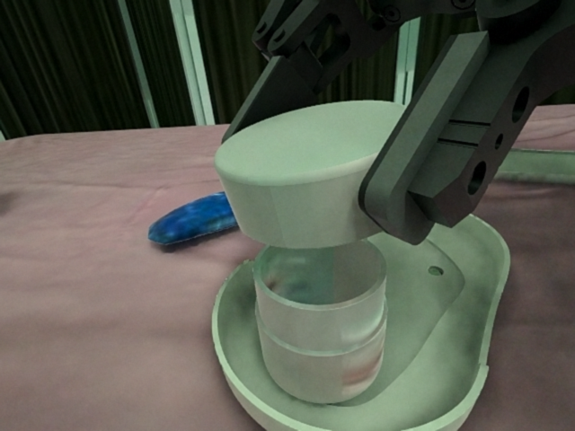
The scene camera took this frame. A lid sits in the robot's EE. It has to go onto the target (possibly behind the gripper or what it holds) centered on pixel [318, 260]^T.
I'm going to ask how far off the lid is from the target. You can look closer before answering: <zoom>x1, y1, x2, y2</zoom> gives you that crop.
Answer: <zoom>200, 70, 480, 350</zoom>
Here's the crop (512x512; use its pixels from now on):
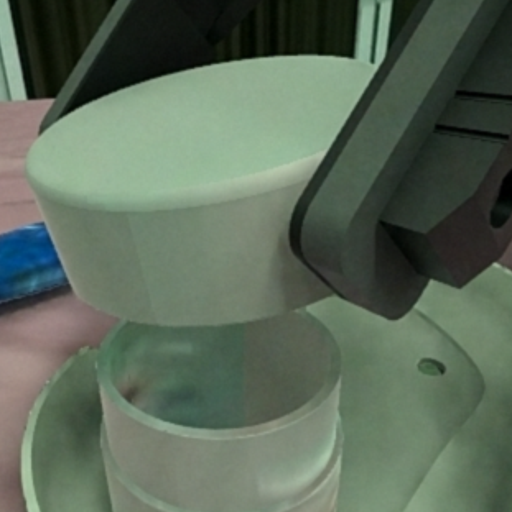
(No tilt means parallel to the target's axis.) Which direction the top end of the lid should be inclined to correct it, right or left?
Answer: It should be inclined to the right.
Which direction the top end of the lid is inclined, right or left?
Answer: It is inclined to the left.
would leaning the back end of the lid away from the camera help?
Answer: yes
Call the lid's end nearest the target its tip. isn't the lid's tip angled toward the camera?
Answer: no
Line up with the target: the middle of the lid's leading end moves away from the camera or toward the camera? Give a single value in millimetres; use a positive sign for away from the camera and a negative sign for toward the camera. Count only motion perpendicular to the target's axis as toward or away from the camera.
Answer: -1
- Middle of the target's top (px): (215, 348)
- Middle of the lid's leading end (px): (221, 220)
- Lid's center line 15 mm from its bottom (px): (207, 134)
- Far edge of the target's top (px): (214, 287)
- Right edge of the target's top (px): (340, 345)
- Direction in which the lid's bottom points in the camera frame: [0.21, 0.82, 0.53]
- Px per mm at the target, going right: 5.3
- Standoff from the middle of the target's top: 26 mm
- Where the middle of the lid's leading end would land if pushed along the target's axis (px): (225, 345)
